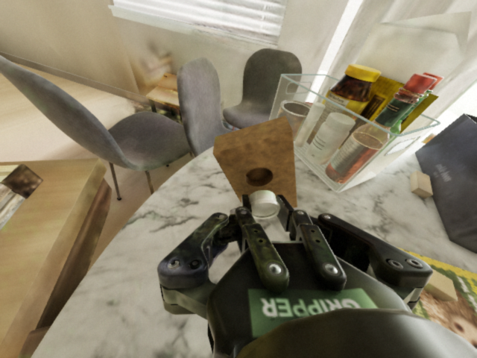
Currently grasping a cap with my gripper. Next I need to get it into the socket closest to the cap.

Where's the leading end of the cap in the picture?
(262, 197)
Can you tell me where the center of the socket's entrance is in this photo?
(258, 177)
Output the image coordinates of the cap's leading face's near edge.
(260, 190)
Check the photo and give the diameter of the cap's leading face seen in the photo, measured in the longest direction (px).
27 px
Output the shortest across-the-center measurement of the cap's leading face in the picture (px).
14 px
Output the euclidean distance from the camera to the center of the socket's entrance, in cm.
16.8 cm
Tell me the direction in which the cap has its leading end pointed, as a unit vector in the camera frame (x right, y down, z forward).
[-0.02, -0.76, 0.65]
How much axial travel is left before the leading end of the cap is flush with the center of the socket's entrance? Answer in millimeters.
17.1 mm
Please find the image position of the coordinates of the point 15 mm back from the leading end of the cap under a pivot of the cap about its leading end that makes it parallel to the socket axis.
(263, 209)
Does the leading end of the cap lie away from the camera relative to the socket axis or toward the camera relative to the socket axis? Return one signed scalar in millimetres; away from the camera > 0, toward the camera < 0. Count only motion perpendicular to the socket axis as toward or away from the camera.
14.3
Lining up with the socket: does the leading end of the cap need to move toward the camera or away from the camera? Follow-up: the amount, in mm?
toward, 14.3 mm
